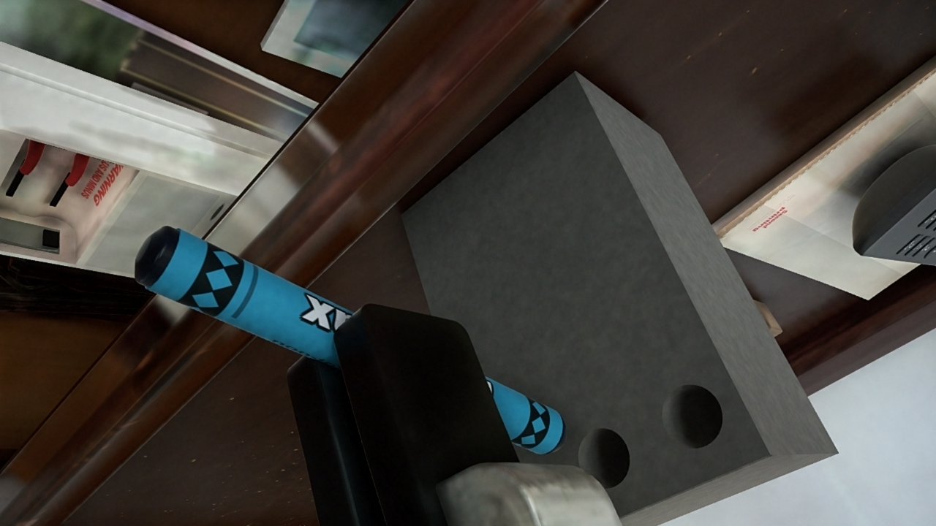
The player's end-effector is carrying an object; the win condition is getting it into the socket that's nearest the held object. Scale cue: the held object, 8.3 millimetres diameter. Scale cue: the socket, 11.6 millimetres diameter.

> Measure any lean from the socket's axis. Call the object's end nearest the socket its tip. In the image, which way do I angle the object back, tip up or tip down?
Tip up

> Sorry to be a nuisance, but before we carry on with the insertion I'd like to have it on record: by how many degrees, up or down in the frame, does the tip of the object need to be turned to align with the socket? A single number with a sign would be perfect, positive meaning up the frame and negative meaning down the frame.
+16°

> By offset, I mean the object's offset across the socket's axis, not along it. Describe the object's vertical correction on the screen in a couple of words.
Move it down

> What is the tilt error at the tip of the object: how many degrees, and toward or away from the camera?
8° toward the camera

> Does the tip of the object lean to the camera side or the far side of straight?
It leans to the camera side, by 8°.

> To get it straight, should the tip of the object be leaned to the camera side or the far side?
Lean it 8° to the far side.
